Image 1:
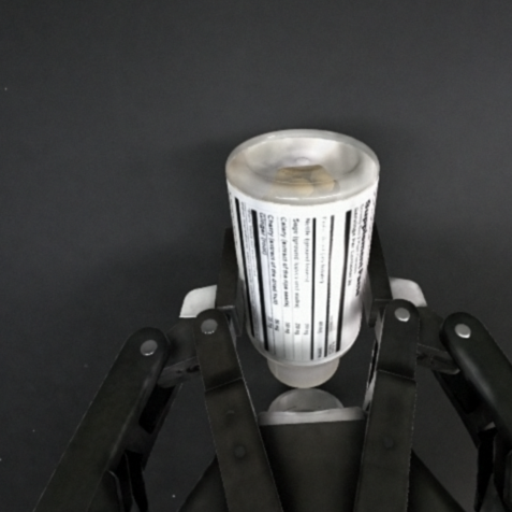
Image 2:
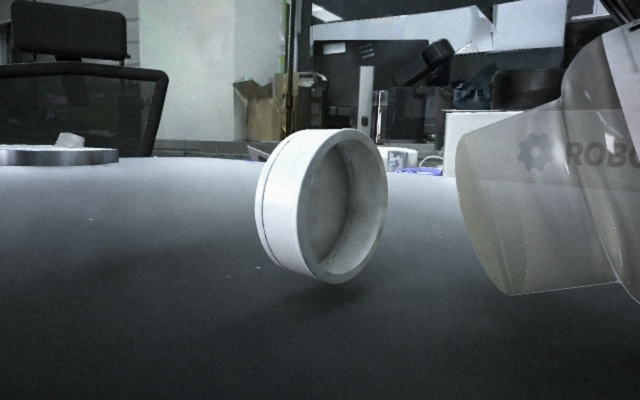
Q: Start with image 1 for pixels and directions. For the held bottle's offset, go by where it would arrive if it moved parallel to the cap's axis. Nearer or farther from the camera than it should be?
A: nearer
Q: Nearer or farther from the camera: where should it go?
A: farther
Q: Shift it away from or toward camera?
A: Away
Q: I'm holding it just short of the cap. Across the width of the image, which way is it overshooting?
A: To the left.
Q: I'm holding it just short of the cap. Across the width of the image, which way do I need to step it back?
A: To the right.
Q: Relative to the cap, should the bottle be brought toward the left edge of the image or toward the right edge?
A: It should be brought toward the right edge.
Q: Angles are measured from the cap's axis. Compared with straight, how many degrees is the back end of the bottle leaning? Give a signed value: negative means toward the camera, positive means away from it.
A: -21.2°
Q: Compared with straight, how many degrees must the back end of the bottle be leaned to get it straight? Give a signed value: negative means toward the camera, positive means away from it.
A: +21.2°
